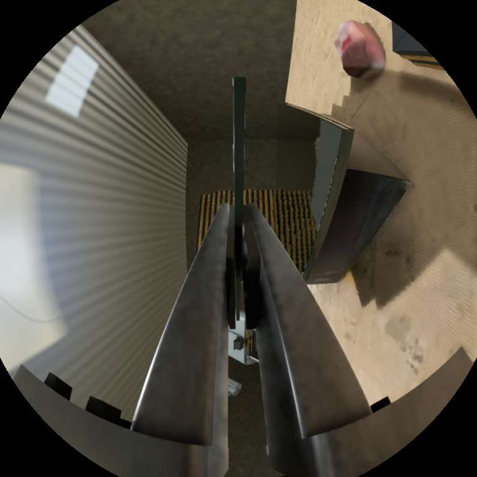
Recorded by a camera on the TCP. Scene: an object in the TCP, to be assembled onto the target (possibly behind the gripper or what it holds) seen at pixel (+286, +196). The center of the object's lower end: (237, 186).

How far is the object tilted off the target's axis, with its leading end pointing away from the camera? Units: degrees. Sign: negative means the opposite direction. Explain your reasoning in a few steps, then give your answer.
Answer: If it were straight, the object would be seen about 94° from end-on
It's seen about 89° from end-on
Its rear end leans 94 - 89 = 5° nearer to the camera, so its leading end points further from the camera
Final answer: +5

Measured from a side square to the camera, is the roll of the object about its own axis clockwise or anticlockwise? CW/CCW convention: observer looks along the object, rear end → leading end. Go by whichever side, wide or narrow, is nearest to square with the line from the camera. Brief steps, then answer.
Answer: Across its leading end, its midline runs from (237, 249) to (238, 82)
Square to the camera, that would run from (238, 276) to (236, 95)
So it's rolled about 31° clockwise
Final answer: clockwise

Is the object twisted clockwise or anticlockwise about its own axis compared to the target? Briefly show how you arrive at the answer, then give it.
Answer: Across its leading end, its midline runs from (237, 249) to (238, 82)
Matched to the target, that would run from (237, 252) to (237, 82)
So it's rolled about 3° clockwise
Final answer: clockwise

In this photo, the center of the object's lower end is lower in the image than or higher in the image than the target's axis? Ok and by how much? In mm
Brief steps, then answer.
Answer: Leading end at (237, 186), target at (286, 196)
Gap along the axis ≈ 43.2 mm
Pushed straight on, it lands at (291, 186)
Its miss has a component of 9.9 px toward the top of the picture
Scale that way ≈ 1.15 px/mm
Offset = 9.9 / 1.15 = 8.6 mm
Final answer: higher, 8.6 mm
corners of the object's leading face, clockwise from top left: (236, 83), (246, 76), (239, 320), (236, 205)
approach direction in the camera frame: [1.00, 0.00, -0.07]
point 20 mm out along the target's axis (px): (264, 196)
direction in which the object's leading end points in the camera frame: [1.00, -0.02, 0.02]
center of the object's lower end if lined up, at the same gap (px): (239, 196)
